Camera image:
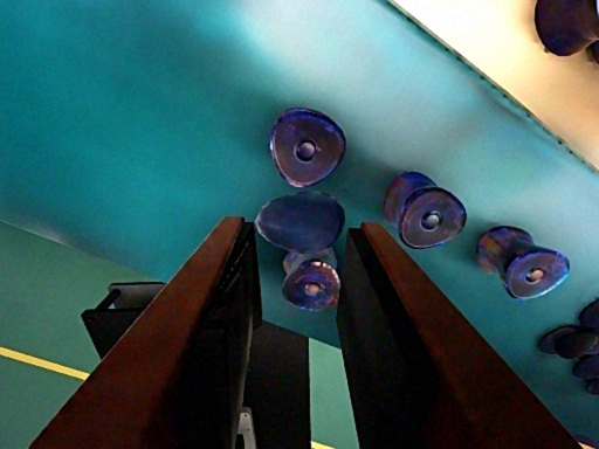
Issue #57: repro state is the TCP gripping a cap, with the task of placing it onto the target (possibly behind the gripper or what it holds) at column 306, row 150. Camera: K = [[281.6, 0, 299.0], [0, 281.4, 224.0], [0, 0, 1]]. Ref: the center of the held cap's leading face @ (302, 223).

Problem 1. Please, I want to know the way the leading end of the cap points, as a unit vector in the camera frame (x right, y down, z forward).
[0.00, -0.73, 0.69]

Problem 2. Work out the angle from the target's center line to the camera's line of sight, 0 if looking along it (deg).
10 deg

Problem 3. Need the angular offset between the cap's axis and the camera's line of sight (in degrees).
46 deg

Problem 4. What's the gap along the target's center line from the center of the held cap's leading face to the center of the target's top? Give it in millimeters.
Can't tell exactly when looking along the axis: probably 25 to 36 mm. A side view would help.

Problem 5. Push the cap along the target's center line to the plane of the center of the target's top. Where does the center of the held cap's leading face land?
(301, 186)

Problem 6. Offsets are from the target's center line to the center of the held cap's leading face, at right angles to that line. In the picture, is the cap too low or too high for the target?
It's too low in the picture.

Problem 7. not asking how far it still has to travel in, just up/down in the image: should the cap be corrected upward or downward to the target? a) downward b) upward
b

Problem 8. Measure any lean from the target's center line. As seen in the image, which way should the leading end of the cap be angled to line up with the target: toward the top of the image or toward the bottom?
bottom
